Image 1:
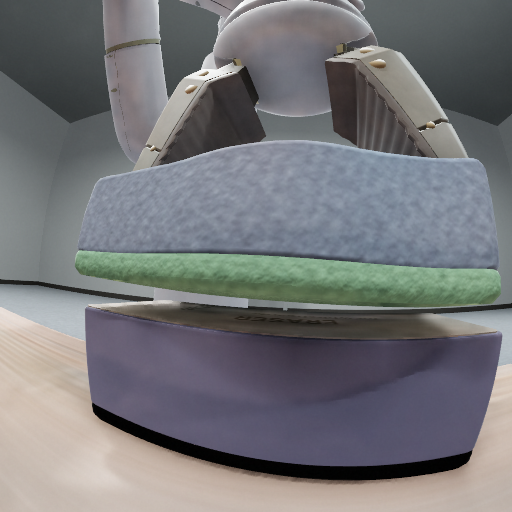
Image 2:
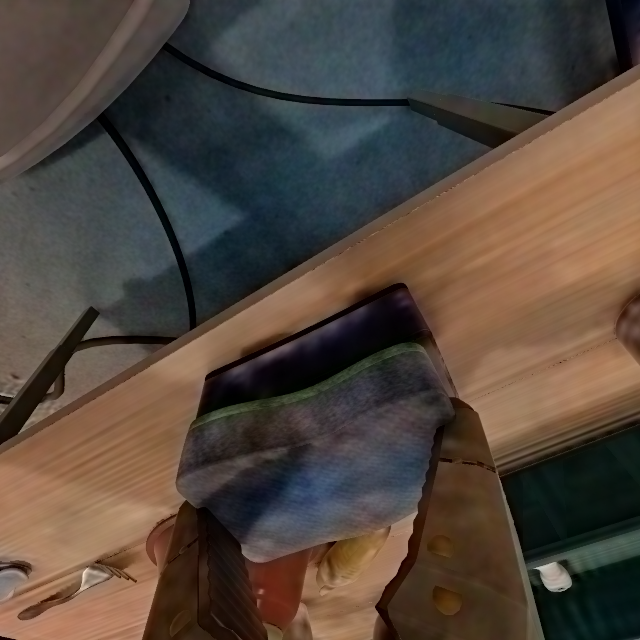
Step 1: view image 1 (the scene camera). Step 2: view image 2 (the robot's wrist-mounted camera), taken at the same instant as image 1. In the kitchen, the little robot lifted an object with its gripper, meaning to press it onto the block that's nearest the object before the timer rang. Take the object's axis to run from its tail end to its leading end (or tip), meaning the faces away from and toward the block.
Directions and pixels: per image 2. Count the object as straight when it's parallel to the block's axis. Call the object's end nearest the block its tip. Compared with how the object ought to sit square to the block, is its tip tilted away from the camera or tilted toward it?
Away from the camera
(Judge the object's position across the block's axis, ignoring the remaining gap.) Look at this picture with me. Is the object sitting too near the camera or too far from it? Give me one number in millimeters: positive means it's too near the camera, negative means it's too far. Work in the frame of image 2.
-3 mm
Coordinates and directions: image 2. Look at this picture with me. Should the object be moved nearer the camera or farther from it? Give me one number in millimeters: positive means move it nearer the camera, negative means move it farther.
+3 mm
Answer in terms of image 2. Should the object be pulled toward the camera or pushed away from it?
pulled
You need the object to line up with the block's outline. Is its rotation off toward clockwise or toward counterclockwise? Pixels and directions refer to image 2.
It's off toward clockwise.
